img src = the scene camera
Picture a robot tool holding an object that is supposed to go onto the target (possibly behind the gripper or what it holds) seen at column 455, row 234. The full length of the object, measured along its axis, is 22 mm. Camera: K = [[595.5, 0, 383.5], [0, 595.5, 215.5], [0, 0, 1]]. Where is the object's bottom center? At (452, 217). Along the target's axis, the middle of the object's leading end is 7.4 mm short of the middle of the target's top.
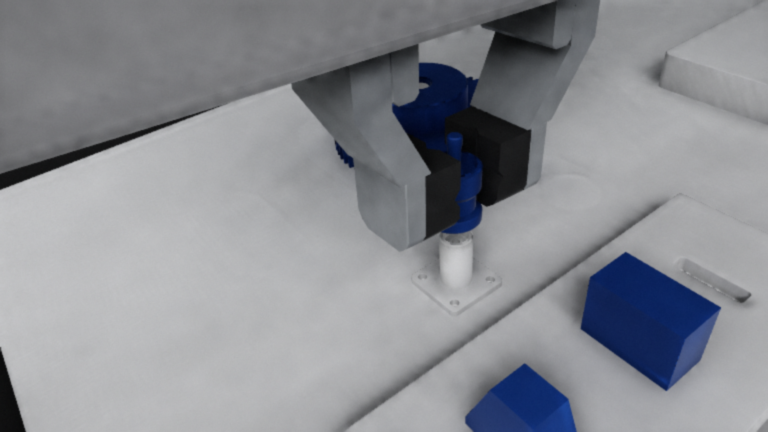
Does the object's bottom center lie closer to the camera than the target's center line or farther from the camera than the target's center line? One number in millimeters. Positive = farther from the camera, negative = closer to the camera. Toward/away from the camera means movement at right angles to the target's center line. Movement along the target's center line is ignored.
-2
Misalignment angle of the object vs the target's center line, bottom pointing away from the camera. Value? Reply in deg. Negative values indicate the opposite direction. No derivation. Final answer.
-3
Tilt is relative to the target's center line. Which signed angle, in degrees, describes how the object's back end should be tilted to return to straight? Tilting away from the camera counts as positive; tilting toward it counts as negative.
-3°
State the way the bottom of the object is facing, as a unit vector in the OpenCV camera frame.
[0.04, 0.81, 0.58]
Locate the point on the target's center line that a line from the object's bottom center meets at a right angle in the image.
(455, 211)
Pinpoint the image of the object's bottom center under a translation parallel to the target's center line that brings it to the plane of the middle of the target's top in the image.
(452, 241)
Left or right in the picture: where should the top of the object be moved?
Left
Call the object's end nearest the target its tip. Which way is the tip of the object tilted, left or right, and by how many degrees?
Left, 2 degrees
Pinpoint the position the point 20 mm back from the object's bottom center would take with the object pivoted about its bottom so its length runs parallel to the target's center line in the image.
(451, 144)
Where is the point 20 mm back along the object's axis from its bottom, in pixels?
(454, 141)
